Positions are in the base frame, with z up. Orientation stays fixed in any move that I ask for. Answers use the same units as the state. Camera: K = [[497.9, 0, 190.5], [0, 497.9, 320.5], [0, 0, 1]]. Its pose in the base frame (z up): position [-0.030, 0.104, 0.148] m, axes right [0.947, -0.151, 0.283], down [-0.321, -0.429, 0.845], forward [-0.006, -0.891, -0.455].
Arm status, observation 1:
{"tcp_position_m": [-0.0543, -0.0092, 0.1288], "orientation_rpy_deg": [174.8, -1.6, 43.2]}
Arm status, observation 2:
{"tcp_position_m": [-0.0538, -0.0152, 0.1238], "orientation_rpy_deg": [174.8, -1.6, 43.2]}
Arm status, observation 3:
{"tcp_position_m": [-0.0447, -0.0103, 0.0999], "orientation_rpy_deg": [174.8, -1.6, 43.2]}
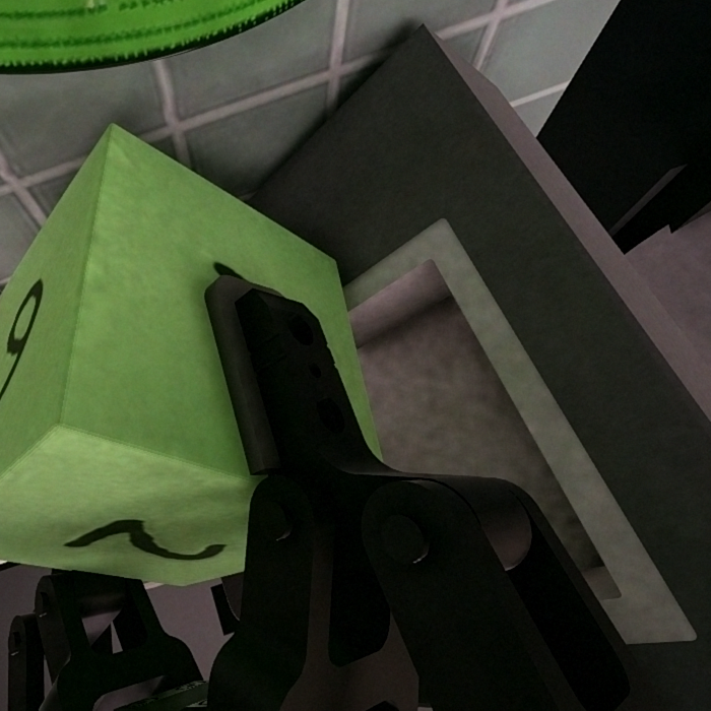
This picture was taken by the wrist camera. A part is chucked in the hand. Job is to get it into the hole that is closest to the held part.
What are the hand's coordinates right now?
[-0.0447, -0.0103, 0.0999]
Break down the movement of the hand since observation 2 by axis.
[0.0091, 0.0049, -0.0239]
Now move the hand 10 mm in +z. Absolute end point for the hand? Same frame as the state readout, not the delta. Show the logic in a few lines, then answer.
Now at [-0.0447, -0.0103, 0.0999]
Move by [0.0000, 0.0000, 0.0100]
x: -0.0447 + 0.0000 = -0.0447
y: -0.0103 + 0.0000 = -0.0103
z: 0.0999 + 0.0100 = 0.1099
So: [-0.0447, -0.0103, 0.1099]
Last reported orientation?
[174.8, -1.6, 43.2]
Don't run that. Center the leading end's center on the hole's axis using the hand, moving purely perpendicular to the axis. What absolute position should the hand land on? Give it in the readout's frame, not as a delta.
[-0.0320, 0.0029, 0.1173]
